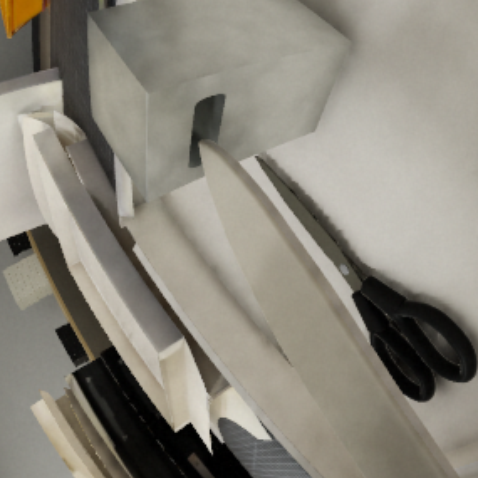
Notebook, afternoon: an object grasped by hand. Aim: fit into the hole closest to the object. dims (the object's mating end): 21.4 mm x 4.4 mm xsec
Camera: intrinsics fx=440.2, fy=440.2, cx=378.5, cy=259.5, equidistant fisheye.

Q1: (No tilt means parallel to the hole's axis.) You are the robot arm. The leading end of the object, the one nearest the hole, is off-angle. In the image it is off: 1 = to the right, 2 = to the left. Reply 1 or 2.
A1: 1
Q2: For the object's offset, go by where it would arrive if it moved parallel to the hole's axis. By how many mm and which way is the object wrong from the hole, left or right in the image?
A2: 1.8 mm left
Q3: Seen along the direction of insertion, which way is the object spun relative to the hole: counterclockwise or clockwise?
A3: It's spun clockwise.
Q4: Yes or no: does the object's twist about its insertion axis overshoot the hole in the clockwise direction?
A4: Yes
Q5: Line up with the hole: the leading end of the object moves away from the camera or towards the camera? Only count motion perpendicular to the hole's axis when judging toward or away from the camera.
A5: Towards
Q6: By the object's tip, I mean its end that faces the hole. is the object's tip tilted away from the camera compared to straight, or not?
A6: yes
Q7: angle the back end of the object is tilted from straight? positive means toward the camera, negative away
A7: +2°
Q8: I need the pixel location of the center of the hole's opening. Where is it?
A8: (205, 132)
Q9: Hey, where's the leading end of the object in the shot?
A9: (203, 140)
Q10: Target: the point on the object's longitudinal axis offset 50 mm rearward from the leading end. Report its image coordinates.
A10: (283, 284)
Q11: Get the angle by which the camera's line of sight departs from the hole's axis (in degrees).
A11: 53 degrees
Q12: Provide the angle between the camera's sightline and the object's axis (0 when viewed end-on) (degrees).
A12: 53 degrees
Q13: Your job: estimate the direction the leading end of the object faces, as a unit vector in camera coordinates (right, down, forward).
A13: [-0.54, -0.81, 0.21]
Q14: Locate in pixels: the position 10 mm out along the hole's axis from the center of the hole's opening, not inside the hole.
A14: (224, 154)
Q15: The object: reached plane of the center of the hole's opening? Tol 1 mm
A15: Yes
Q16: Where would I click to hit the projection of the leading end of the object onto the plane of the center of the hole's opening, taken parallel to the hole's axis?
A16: (203, 139)
